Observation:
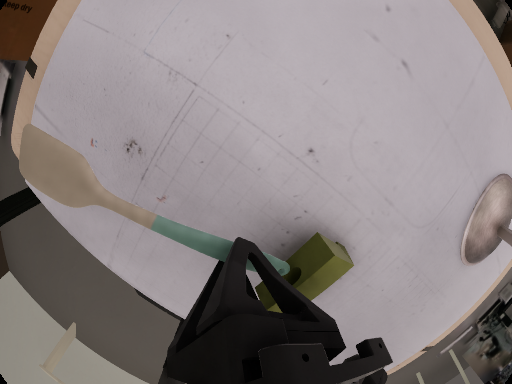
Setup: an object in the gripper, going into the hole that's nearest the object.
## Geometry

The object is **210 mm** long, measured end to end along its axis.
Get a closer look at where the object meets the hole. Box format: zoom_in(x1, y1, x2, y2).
zoom_in(240, 210, 340, 310)
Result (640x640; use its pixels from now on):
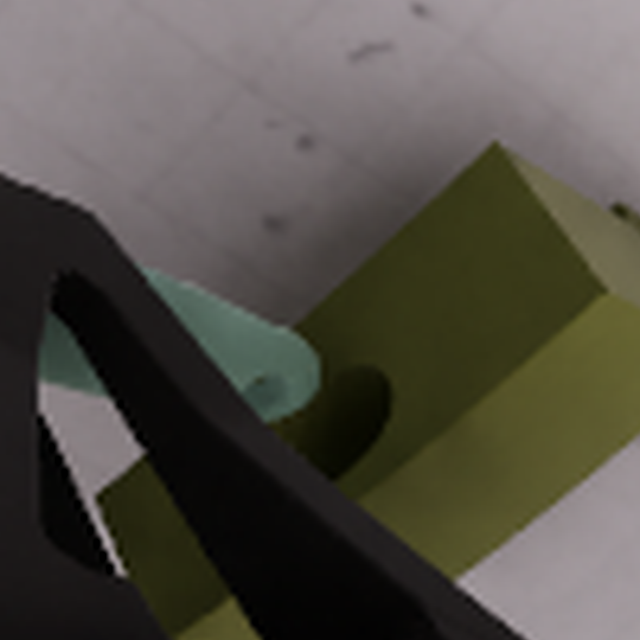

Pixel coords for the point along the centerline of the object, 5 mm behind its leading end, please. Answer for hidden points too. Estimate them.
(279, 383)

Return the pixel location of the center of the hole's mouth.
(319, 436)

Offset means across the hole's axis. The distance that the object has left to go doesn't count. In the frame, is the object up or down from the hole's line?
It's up from the line in the frame.

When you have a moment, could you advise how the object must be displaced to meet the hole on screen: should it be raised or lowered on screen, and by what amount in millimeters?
Lowered, 5.0 mm

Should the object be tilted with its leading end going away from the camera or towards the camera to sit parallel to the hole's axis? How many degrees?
Away, 12°

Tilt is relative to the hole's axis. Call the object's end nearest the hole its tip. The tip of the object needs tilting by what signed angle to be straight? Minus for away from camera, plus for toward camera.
-12°

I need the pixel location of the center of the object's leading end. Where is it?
(308, 392)

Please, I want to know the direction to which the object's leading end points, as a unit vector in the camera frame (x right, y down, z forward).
[0.80, 0.42, 0.42]

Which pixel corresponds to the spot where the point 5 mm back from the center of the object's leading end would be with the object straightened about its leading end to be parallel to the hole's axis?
(284, 385)

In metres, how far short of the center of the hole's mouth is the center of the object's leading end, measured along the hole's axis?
0.0001 m

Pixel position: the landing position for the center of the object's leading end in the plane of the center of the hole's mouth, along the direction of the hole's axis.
(309, 392)

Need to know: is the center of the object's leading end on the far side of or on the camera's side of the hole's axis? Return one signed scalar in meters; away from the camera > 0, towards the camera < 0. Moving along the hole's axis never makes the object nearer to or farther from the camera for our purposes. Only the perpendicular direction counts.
0.0034

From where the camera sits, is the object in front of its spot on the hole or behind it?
behind

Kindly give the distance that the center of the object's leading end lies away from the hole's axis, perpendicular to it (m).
0.0060 m
